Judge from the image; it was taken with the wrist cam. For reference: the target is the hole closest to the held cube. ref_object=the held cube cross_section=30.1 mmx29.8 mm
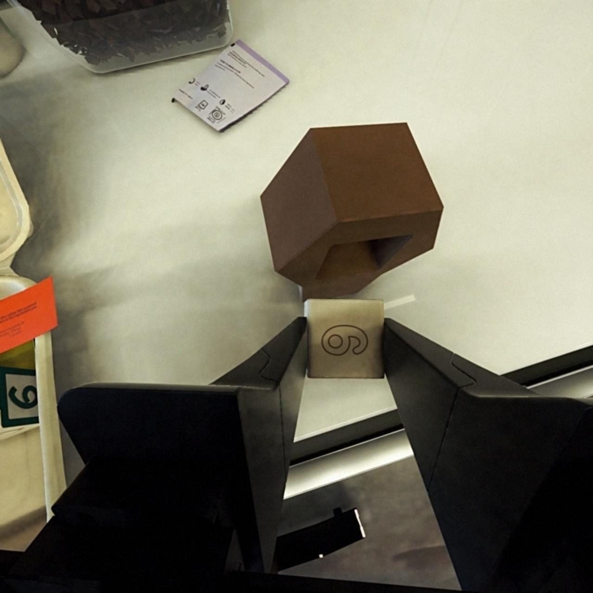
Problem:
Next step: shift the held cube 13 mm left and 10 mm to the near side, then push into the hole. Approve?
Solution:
No. That move goes the wrong way. Tilt the held cube's tail end 15 deg right and 9 deg to the near side, pivoting on its leading end. Turn it 6 deg clockwise, as seen from its tail end. Move the held cube 13 mm right and 10 mm to the near side. Then push it straight in.
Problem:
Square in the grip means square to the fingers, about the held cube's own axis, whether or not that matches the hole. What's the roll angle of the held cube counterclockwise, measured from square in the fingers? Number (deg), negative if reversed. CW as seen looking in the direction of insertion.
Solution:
-5
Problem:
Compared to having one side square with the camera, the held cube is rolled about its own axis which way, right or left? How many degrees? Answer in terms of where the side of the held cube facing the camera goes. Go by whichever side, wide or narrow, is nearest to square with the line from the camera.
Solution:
10 deg right
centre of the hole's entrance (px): (359,259)
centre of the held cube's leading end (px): (339,300)
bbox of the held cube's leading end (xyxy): [304, 298, 385, 302]
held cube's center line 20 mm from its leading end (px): (339,346)
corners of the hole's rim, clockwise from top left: (330,245), (416,233), (378,270), (314,280)
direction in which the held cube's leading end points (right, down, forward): [0.01, -1.00, 0.07]
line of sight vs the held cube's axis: 87 deg
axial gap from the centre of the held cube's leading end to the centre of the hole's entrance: 12 mm
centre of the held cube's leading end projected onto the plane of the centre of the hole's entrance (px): (332,275)
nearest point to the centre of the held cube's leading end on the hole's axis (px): (367,287)
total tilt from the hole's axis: 18 deg
